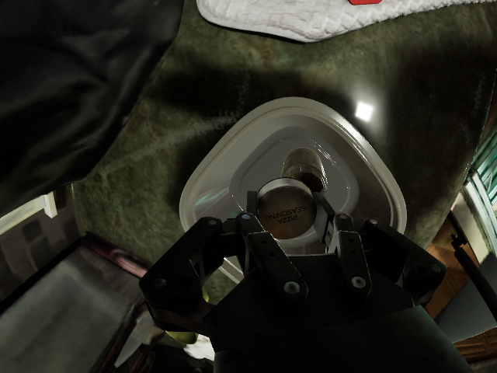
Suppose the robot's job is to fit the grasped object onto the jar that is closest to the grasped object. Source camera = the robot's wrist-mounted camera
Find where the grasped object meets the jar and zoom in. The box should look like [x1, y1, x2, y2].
[210, 150, 340, 280]
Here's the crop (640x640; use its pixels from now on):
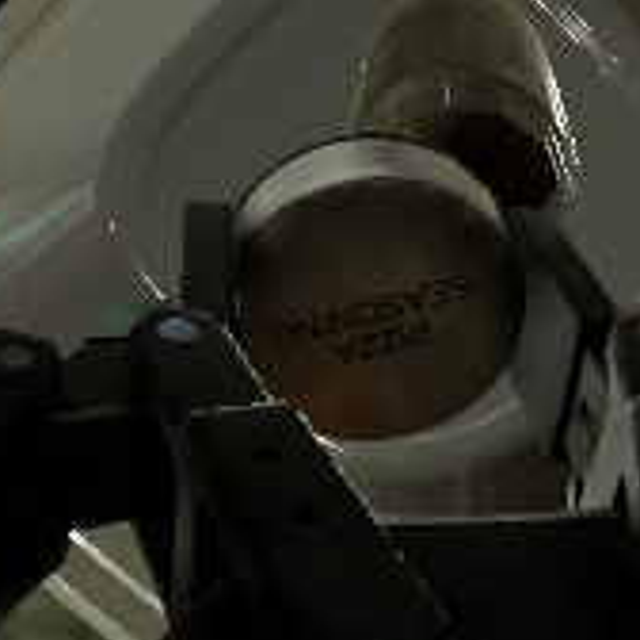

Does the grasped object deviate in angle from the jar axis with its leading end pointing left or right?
left

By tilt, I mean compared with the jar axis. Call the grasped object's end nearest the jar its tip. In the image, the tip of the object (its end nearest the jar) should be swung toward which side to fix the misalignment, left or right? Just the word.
right

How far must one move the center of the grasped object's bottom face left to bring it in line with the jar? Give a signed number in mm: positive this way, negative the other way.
-13.5

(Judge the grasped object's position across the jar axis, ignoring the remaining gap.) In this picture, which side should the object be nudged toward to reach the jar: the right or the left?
It should be nudged toward the right.

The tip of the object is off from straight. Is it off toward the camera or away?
toward

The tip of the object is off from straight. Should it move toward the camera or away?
away

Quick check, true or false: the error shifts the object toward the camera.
False

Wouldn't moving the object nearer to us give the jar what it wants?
Yes
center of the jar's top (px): (458,212)
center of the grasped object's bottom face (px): (366,269)
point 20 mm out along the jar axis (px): (458,267)
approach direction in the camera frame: [0.21, -0.36, 0.91]
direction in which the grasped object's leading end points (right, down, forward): [0.06, -0.42, 0.91]
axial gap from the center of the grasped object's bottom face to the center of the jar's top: 13.5 mm
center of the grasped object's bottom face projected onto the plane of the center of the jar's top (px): (372,232)
